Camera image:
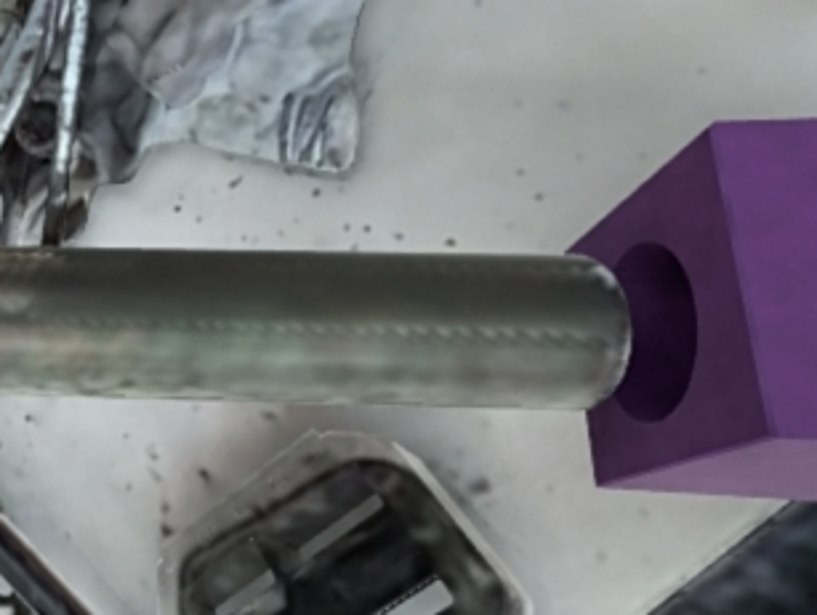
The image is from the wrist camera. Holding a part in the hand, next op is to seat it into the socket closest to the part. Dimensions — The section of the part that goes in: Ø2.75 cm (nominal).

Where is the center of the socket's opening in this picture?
(644, 331)
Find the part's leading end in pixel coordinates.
(574, 332)
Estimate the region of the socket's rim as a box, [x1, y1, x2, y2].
[600, 241, 697, 423]
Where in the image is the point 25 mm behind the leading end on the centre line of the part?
(427, 329)
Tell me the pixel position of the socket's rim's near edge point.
(697, 333)
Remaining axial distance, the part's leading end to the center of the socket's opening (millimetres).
11.1 mm
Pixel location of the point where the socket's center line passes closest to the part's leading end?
(570, 330)
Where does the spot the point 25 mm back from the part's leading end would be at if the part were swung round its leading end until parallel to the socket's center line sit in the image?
(416, 329)
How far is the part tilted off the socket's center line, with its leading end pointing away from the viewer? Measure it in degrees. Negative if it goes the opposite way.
11
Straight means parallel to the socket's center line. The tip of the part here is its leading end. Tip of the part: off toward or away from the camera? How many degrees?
Away, 11°
